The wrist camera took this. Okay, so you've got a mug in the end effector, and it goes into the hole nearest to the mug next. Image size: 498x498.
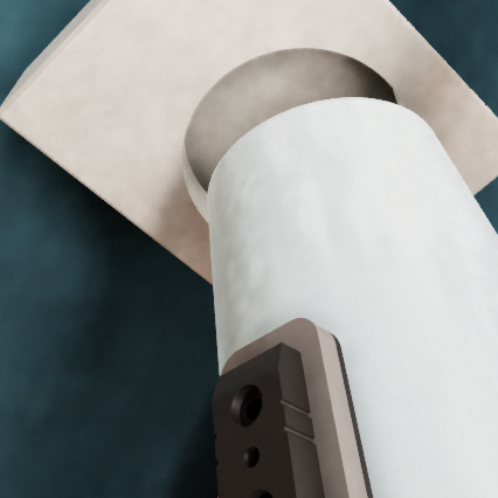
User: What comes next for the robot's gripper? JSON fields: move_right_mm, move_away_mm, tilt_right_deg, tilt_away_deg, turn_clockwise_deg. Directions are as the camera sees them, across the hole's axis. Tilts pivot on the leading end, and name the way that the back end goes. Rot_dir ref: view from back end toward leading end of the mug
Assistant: {"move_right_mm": -4.9, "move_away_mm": -0.1, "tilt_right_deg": -1, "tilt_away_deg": -24, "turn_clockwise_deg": 0}
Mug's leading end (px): (322, 178)
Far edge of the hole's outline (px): (325, 253)
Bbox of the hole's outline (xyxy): [182, 47, 412, 257]
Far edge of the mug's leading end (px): (337, 239)
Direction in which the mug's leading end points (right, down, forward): [-0.19, -0.71, 0.68]
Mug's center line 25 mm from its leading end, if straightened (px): (337, 227)
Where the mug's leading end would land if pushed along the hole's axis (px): (315, 155)
